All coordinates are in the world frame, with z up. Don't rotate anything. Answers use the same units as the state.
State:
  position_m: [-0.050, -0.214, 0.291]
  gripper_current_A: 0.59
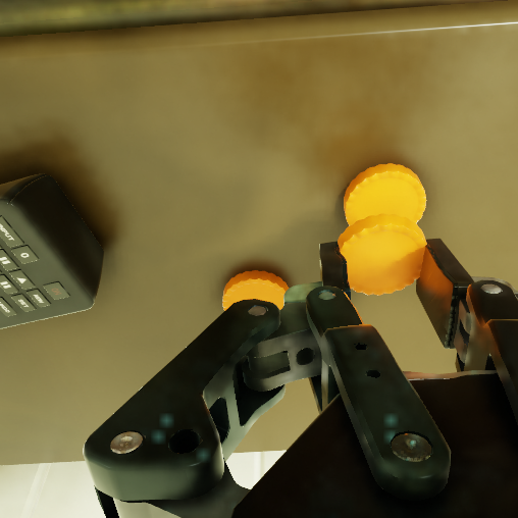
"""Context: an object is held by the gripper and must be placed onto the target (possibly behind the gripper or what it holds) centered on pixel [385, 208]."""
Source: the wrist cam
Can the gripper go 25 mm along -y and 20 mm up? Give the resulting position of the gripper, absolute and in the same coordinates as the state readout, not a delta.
[-0.050, -0.239, 0.311]
